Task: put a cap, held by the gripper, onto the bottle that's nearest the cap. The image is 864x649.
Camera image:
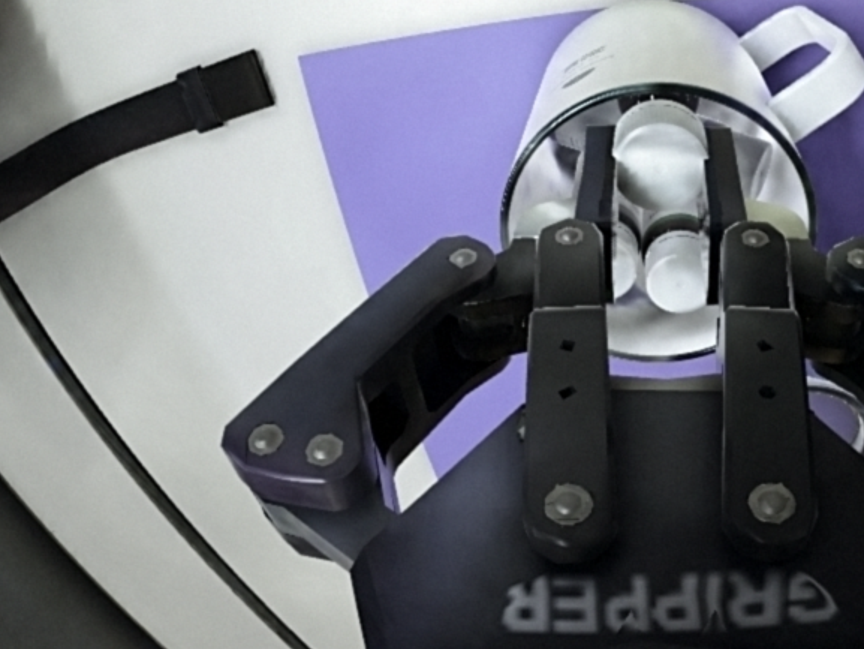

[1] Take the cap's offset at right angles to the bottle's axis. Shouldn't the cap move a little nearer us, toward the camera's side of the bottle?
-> No
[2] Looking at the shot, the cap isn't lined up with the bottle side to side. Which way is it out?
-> Left
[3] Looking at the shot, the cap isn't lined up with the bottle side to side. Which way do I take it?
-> Right
